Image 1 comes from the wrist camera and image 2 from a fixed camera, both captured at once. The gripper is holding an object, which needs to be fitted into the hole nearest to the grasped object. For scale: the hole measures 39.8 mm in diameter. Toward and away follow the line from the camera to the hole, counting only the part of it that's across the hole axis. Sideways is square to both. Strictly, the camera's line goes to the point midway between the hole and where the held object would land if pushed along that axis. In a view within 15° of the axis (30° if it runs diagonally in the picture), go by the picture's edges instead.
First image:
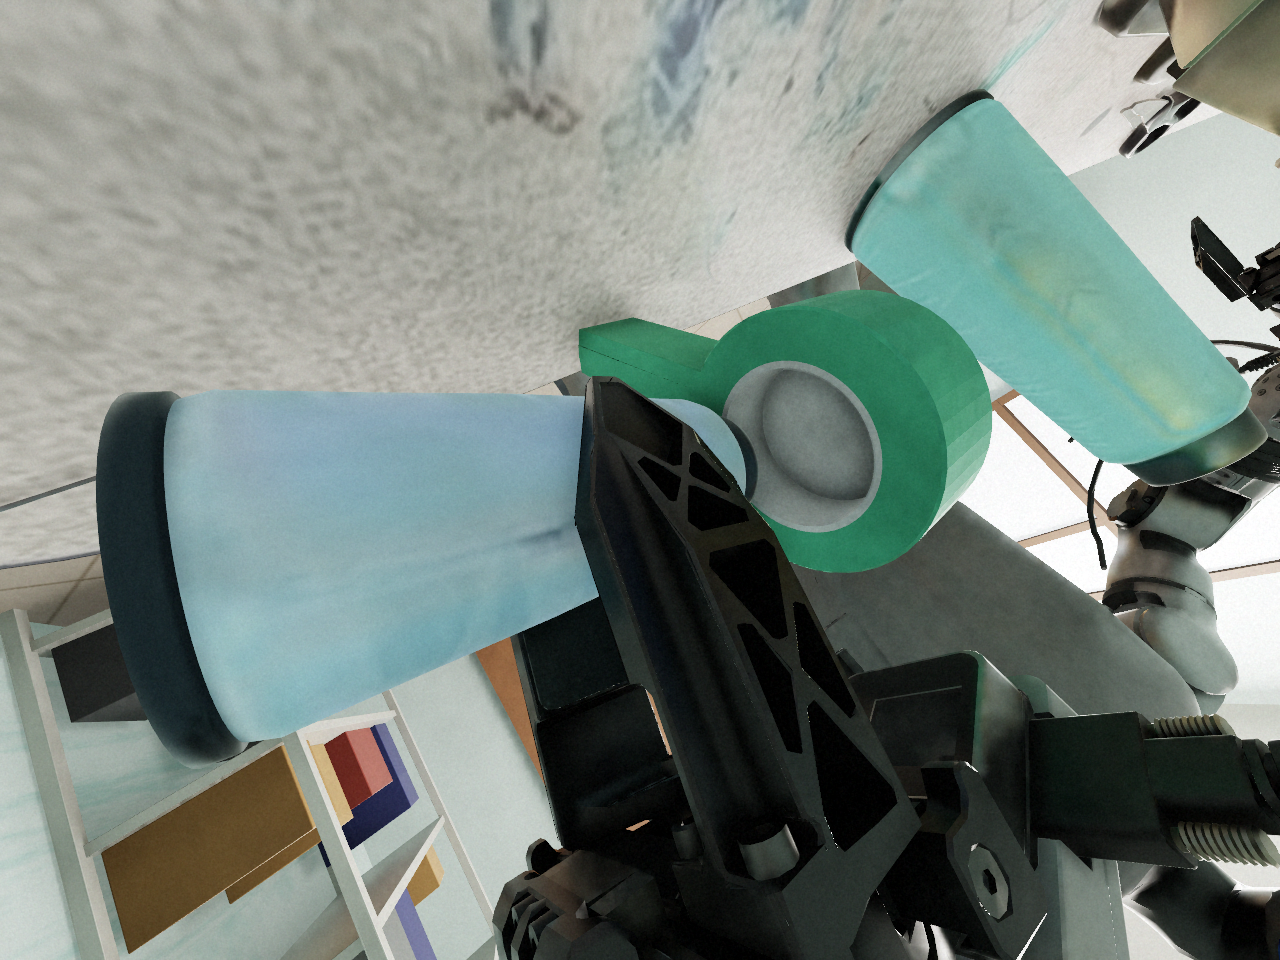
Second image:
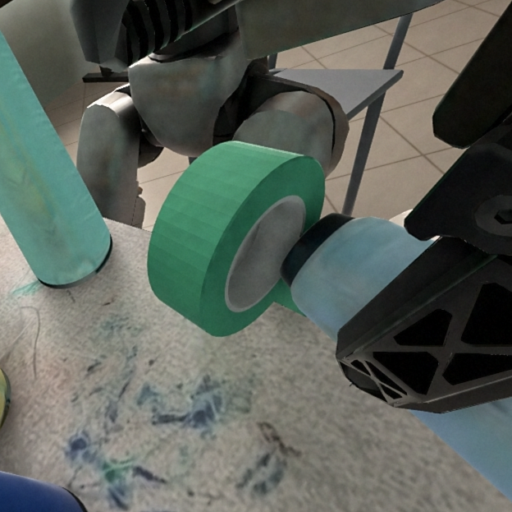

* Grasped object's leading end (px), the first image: [720, 466]
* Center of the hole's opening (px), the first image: [789, 451]
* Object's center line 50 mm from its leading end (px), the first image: [555, 500]
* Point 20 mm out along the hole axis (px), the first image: [736, 481]
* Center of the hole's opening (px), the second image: [266, 258]
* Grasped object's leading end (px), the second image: [306, 245]
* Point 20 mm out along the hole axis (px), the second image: [322, 283]
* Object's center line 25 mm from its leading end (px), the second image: [368, 286]
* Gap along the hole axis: 3 mm
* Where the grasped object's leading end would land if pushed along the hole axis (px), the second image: [299, 242]
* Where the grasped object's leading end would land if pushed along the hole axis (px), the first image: [726, 463]
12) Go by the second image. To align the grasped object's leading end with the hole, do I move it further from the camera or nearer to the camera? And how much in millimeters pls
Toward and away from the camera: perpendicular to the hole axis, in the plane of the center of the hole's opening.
Nearer, 19 mm
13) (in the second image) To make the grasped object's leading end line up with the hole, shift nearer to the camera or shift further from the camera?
Nearer
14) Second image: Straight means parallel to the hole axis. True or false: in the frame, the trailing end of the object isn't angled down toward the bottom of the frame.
False
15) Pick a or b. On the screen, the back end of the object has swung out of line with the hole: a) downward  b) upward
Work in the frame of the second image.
a
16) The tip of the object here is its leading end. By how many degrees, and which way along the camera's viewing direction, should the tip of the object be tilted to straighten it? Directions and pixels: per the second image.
4° away from the camera
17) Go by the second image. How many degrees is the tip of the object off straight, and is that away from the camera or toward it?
4°, toward the camera
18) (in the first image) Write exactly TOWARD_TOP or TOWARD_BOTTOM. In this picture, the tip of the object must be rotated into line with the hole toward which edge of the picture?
TOWARD_TOP
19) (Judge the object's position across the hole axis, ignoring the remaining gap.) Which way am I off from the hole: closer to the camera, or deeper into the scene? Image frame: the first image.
Deeper into the scene.
